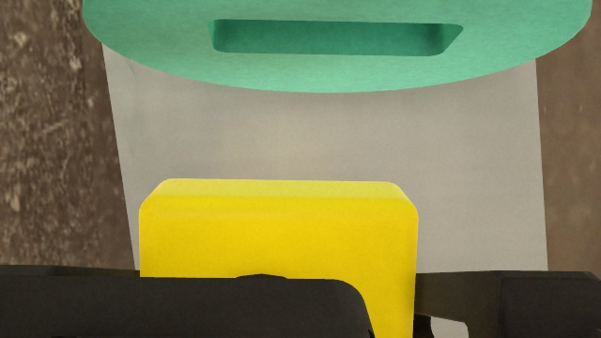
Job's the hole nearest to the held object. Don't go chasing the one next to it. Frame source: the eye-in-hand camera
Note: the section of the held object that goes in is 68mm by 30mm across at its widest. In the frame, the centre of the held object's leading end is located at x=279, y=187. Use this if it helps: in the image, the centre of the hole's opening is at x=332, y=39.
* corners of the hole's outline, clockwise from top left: x=205, y=18, x=468, y=24, x=439, y=56, x=214, y=52
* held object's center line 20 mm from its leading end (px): x=278, y=262
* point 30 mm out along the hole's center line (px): x=332, y=144
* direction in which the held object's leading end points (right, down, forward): [0.02, -0.99, -0.17]
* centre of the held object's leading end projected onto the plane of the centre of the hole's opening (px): x=281, y=24
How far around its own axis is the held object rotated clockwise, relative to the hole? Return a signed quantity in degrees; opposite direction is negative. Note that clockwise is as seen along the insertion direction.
-1
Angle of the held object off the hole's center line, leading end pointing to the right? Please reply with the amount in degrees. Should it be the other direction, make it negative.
+1
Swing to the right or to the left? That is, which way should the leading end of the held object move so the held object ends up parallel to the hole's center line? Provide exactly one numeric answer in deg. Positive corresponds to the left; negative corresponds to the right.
+1
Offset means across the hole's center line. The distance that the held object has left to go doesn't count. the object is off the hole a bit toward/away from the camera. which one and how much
toward, 12.5 mm
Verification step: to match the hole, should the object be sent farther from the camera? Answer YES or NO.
YES
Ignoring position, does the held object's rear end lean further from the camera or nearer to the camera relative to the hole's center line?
further
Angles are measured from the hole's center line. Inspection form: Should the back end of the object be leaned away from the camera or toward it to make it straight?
The back end should be leaned 17° toward the camera.
